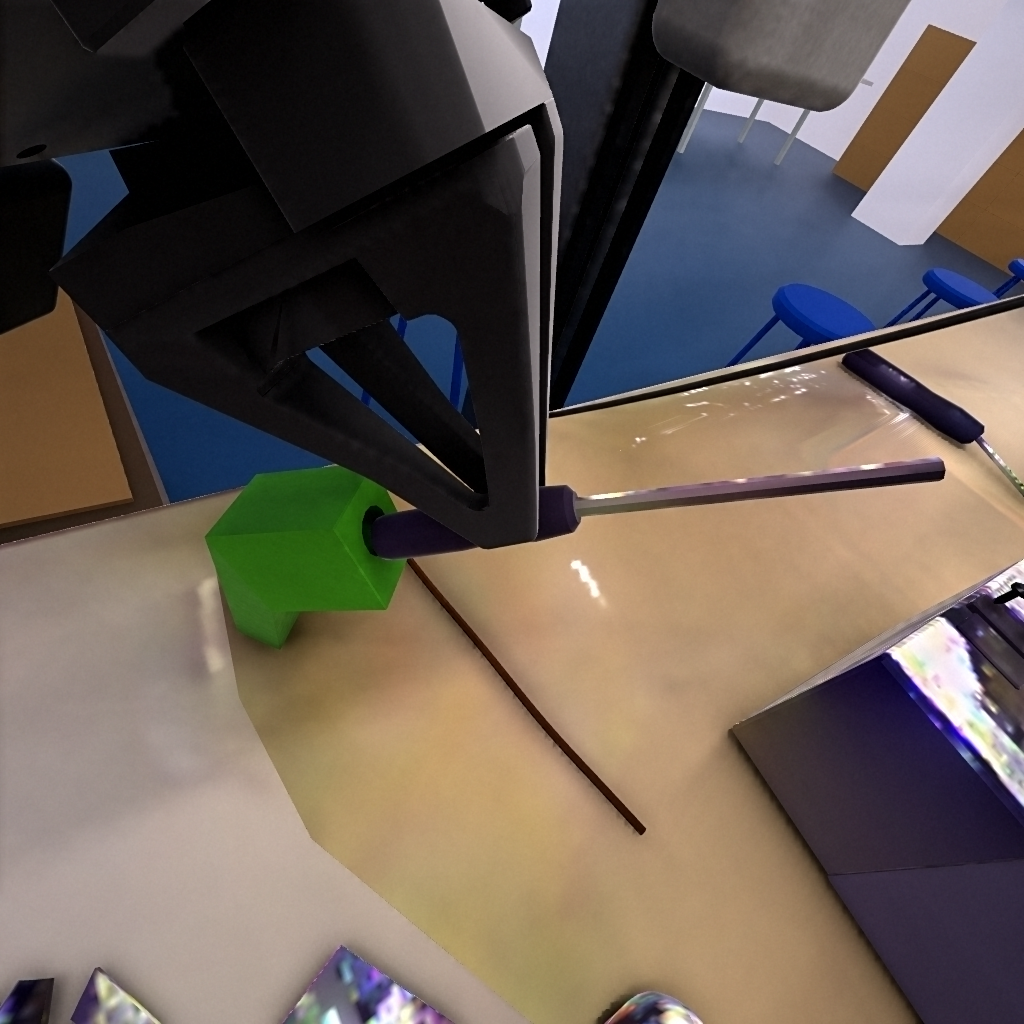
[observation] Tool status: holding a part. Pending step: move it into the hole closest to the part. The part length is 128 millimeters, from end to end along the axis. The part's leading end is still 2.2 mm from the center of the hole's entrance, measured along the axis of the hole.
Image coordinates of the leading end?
(379, 538)
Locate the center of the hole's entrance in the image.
(376, 530)
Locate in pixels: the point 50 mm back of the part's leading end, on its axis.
(553, 514)
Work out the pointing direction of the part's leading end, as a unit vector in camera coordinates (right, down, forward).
[-0.94, 0.14, 0.32]
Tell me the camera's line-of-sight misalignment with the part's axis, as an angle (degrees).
56°
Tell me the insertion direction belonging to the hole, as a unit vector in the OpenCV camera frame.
[-0.96, 0.07, 0.27]
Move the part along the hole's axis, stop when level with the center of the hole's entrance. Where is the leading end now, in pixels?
(372, 539)
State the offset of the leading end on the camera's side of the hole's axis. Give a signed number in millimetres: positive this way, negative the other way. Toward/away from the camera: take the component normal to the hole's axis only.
2.1
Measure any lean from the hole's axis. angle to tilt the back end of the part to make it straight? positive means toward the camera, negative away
-3°
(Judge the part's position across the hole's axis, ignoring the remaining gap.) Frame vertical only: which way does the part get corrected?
Toward the top
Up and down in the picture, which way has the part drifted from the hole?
Down
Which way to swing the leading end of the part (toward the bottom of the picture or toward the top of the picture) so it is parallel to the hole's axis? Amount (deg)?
Up, 4°
